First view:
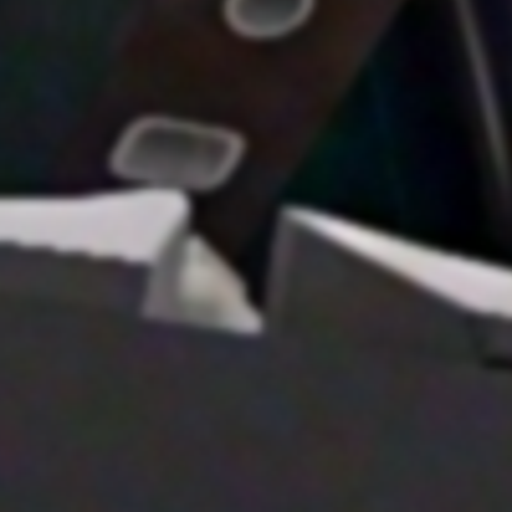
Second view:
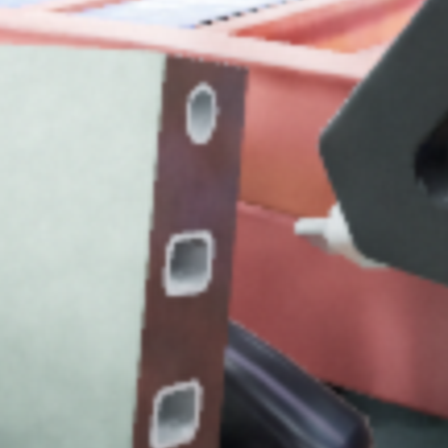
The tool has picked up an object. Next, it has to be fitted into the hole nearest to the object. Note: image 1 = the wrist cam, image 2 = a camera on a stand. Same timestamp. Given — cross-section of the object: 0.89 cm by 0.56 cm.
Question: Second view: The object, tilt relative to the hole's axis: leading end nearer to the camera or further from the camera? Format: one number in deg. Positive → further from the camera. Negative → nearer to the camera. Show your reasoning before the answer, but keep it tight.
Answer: If it were straight, the object would be seen about 66° from end-on
It's seen about 47° from end-on
Its tail end leans 66 - 47 = 19° nearer to the camera, so its leading end points further from the camera
Answer: +19
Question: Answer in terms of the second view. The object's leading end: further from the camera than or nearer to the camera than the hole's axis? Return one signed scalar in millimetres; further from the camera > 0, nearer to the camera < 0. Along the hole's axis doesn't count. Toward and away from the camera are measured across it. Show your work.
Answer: The second view: leading end at (311, 237), hole at (189, 263)
The first view: leading end at (213, 263), hole at (177, 154)
Let g be the gap along the axis, d the offset away from the second view's camera, and s the offset downward in the second view
s ≈ -5.2 mm
In the second view it looks 14.1 mm out along the axis: 0.87 g + 0.49 d + 0.01 s = 14.1
In the first view it looks 0.8 mm across the axis (right is positive): 0.75 d - 0.66 s = 0.8
Solving: g = 18.2 mm, d = -3.5 mm
Answer: -3.5
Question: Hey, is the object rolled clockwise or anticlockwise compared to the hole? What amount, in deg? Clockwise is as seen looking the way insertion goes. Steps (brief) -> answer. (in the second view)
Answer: Across its leading end, its midline runs from (310, 244) to (313, 230)
Matched to the hole, that would run from (312, 244) to (311, 229)
So it's rolled about 25° clockwise
Answer: clockwise, 25°
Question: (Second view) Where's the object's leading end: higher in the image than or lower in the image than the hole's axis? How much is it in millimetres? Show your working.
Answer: Leading end at (311, 237), hole at (189, 263)
Gap along the axis ≈ 18.2 mm
Pushed straight in, it lands at (181, 221)
Its miss has a component of 41.1 px toward the top of the picture
Scale that way ≈ 7.84 px/mm
Offset = 41.1 / 7.84 = 5.2 mm
Answer: higher, 5.2 mm
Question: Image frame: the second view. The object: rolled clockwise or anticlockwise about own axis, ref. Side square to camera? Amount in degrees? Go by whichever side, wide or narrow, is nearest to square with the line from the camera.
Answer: clockwise, 25°
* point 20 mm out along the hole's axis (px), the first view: (220, 329)
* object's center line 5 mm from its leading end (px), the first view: (211, 299)
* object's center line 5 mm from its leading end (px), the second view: (343, 236)
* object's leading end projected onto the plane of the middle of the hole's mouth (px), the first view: (174, 107)
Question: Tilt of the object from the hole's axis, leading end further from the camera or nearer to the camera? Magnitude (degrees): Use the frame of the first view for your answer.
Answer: further, 18°
